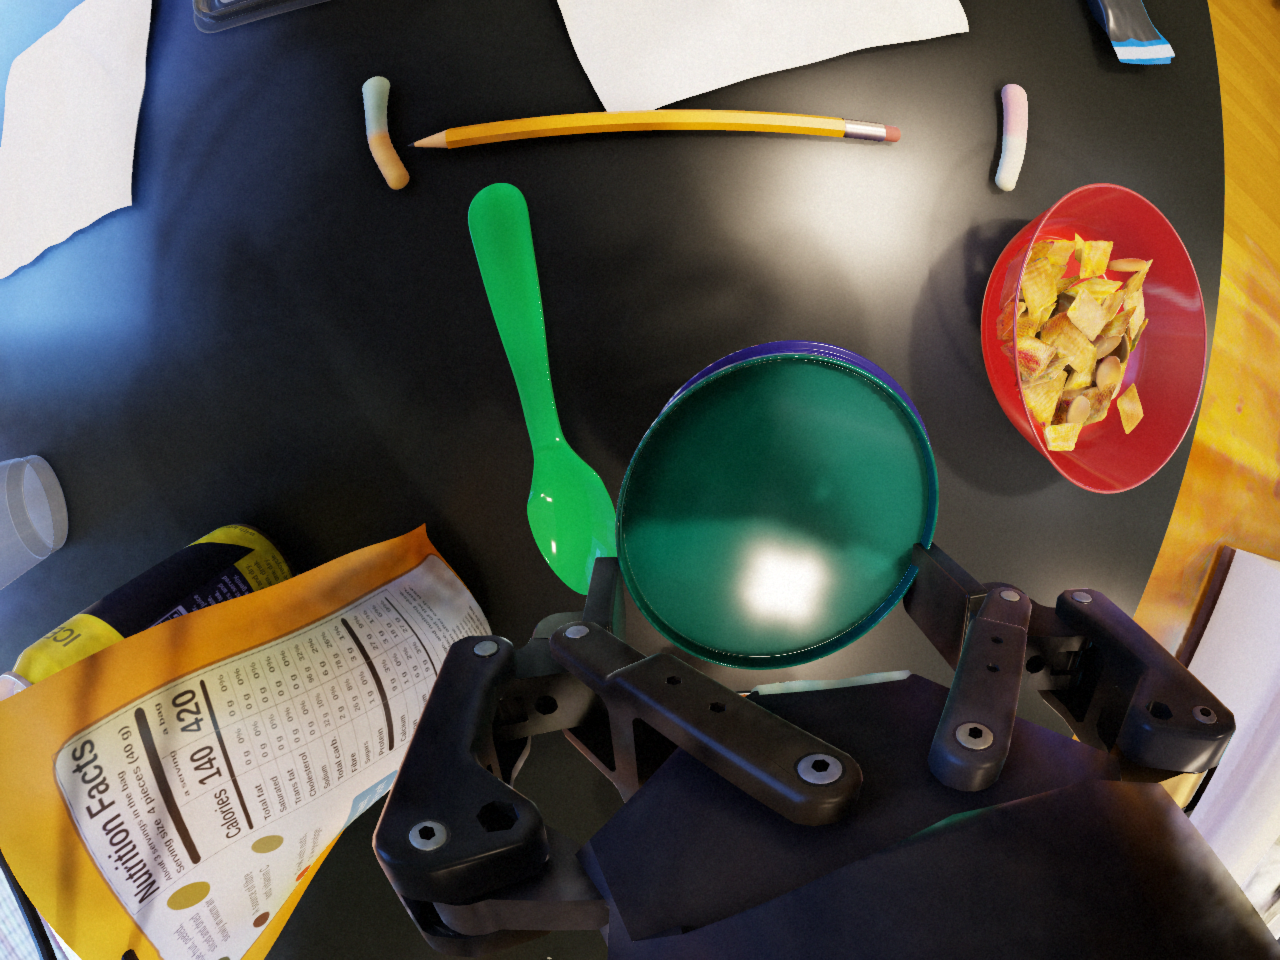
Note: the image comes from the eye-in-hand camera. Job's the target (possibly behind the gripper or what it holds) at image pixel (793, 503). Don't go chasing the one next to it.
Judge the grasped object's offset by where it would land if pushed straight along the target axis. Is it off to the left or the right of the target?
left

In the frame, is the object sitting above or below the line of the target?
Below

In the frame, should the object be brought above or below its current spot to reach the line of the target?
Above
